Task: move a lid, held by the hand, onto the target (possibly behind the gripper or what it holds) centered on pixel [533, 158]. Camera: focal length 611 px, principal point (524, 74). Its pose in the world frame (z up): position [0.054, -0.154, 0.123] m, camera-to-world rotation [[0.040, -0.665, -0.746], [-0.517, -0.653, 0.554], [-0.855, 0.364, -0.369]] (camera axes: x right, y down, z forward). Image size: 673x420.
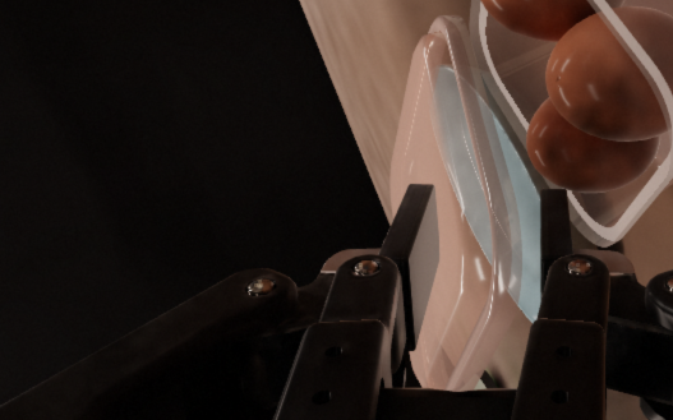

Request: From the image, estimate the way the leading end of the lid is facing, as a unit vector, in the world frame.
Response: [-0.24, -0.29, -0.93]
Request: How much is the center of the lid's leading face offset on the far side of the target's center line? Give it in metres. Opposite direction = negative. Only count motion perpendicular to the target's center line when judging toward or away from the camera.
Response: 0.0043
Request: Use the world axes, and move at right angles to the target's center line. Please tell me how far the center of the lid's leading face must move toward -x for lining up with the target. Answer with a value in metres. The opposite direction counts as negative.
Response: -0.0050
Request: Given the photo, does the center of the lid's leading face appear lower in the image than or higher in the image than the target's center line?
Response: lower
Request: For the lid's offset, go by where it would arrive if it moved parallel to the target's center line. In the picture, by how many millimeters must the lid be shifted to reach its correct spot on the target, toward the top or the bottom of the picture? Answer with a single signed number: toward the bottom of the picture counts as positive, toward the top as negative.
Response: -2.6 mm
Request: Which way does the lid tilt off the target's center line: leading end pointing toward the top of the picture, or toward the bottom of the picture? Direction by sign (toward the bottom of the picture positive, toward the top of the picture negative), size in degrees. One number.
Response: 22
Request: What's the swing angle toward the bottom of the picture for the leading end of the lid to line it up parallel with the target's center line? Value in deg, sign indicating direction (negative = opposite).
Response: -22
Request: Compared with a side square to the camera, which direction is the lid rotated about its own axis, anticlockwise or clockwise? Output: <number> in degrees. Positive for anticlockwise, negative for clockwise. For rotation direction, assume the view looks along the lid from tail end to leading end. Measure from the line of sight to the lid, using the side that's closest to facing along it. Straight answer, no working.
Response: 33
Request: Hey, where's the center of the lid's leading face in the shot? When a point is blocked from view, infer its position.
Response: (453, 205)
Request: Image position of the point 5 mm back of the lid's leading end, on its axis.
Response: (438, 206)
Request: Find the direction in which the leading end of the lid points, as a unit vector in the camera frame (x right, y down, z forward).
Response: [0.93, 0.02, 0.36]
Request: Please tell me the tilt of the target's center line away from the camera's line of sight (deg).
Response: 71°
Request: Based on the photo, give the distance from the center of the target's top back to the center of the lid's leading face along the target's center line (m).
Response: 0.0306 m
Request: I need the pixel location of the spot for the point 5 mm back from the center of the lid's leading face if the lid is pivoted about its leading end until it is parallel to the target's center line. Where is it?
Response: (439, 212)
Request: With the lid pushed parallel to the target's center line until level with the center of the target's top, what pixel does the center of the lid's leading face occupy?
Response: (532, 166)
